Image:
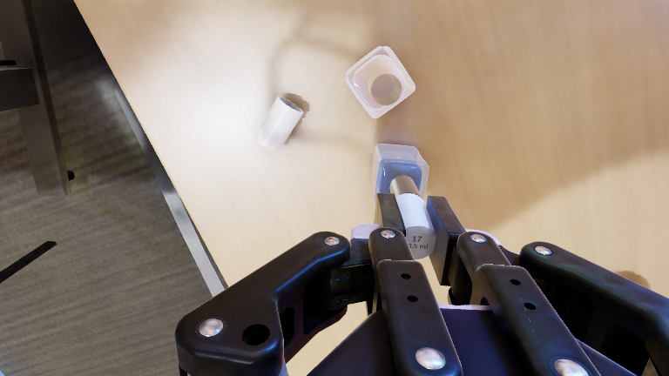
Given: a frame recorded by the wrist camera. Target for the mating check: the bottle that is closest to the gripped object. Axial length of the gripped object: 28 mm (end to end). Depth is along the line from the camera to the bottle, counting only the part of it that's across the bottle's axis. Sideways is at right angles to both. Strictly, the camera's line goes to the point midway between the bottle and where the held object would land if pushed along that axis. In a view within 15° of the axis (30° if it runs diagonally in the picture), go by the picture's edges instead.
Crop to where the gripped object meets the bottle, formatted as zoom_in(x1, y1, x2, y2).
zoom_in(350, 180, 450, 280)
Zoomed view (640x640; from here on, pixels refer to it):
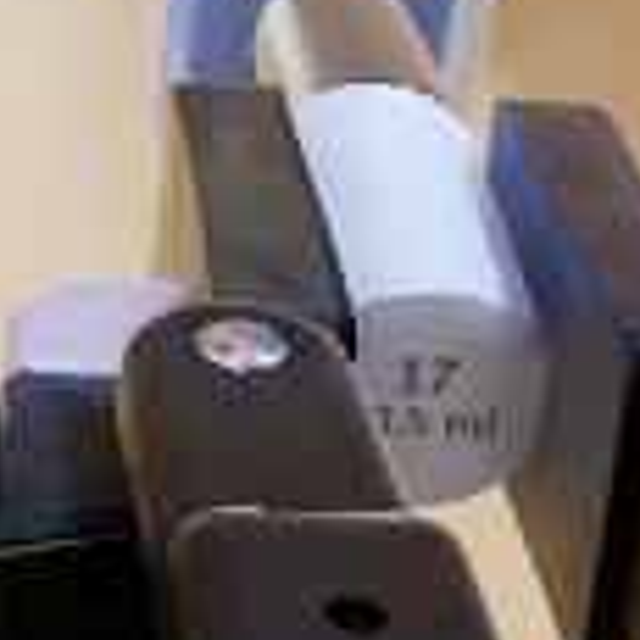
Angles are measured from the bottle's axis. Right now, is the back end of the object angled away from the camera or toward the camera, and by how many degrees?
Away from the camera, 4 degrees
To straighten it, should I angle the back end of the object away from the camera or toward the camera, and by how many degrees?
Toward the camera, 4 degrees
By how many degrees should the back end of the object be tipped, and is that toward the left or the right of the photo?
2°, toward the right.
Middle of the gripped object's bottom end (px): (362, 191)
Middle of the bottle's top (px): (379, 161)
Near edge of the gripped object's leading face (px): (323, 91)
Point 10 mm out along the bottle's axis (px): (402, 216)
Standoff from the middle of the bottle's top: 3.4 mm
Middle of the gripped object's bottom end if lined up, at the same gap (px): (387, 179)
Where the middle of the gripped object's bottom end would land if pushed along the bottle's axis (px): (355, 172)
